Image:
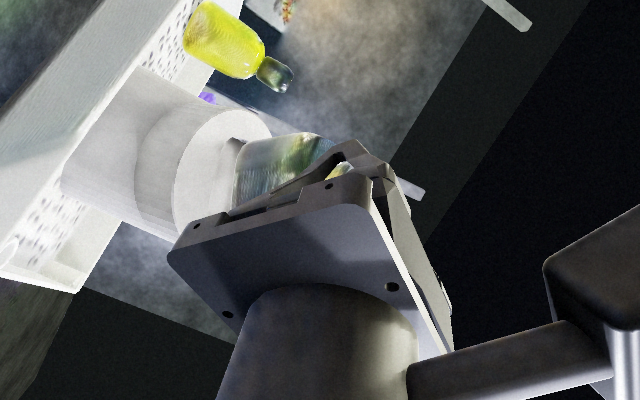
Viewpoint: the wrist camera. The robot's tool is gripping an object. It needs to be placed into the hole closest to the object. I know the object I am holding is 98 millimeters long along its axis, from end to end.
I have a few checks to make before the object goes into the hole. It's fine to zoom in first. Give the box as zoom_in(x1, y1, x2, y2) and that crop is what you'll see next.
zoom_in(180, 110, 340, 270)
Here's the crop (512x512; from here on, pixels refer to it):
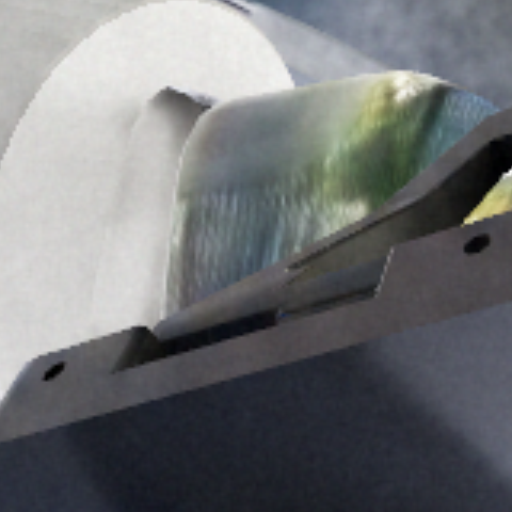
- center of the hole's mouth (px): (172, 238)
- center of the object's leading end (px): (240, 254)
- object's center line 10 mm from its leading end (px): (266, 254)
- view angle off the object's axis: 33°
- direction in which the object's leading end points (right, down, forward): [-0.68, -0.02, 0.73]
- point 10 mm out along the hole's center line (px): (208, 248)
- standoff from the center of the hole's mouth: 15 mm
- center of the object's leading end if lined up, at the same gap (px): (226, 253)
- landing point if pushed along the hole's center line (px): (186, 239)

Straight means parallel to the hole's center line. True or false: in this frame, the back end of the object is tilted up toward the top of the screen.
True

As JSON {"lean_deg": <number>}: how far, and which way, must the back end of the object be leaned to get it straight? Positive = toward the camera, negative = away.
{"lean_deg": -21}

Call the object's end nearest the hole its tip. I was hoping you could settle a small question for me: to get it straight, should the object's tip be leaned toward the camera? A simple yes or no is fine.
Yes

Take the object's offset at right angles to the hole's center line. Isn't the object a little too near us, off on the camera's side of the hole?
No

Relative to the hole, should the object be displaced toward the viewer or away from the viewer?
Toward the viewer
